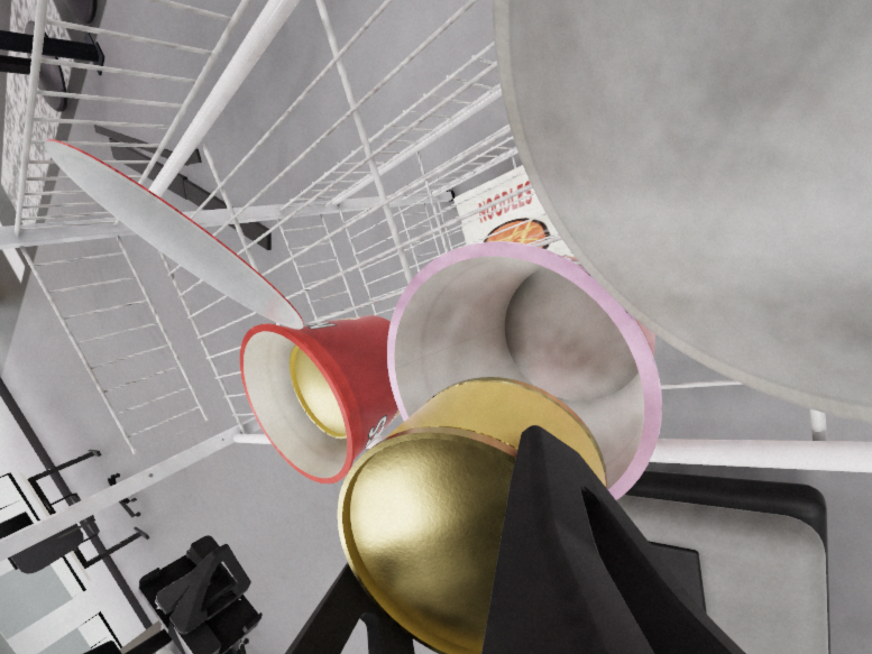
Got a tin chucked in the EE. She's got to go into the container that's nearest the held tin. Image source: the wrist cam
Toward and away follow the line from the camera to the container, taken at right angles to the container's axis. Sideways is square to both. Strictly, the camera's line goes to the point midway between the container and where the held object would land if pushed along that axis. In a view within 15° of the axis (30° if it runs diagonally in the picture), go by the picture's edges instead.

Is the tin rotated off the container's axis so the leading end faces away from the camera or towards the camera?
Away
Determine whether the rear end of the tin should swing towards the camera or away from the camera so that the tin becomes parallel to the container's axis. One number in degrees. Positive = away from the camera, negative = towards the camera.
14
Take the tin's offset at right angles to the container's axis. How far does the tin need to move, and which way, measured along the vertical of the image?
18 mm toward the top
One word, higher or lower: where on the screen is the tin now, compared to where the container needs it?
lower
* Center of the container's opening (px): x=495, y=394
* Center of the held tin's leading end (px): x=497, y=472
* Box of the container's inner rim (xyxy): [394, 257, 642, 508]
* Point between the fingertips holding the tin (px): x=448, y=510
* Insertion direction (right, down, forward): [0.60, -0.39, 0.70]
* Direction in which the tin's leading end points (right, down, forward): [0.40, -0.31, 0.86]
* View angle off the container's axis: 38°
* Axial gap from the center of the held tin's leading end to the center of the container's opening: 1.4 cm
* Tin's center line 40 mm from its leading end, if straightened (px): x=418, y=561
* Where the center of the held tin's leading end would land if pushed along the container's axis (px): x=517, y=450
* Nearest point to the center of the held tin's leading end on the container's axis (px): x=473, y=412
